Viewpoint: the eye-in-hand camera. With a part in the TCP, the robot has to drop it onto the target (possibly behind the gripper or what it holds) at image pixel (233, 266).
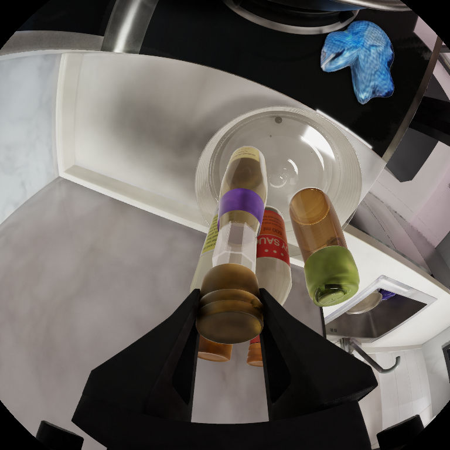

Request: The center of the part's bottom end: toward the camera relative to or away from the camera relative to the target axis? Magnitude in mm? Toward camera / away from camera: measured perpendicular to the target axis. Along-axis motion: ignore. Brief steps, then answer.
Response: Leading end at [229, 284], target at [233, 266]
Gap along the axis ≈ 11.9 mm
Pushed straight on, it lands at [232, 269]
Its miss has a component of 3.2 px away from the camera
Scale that way ≈ 0.99 px/mm
Offset = 3.2 / 0.99 = 3.2 mm
Final answer: Away, 3.2 mm
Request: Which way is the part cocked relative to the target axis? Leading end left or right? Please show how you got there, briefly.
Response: Leading end at [229, 284]
30 mm back along its center line: [229, 324]
If it were straight, that would be at [222, 329]
The difference has a component of 6.1 px right
At about 1.97 px/mm, that's 6.1 / 1.97 = 3.1 mm
Its back end leans asin(3.1 / 30) = 6° that way, so its leading end points left
Final answer: Left
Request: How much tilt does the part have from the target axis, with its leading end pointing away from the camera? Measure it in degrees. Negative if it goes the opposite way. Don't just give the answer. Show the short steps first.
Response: Leading end at [229, 284]
30 mm back along its center line: [229, 324]
If it were straight, that would be at [222, 329]
The difference has a component of 4.2 px toward the camera
At about 0.71 px/mm, that's 4.2 / 0.71 = 5.9 mm
Its back end leans asin(5.9 / 30) = 11° that way, so its leading end points away from the camera
Final answer: +11
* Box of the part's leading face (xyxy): [202, 262, 257, 301]
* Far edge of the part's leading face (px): [227, 301]
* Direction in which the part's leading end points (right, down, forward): [0.02, -0.46, 0.89]
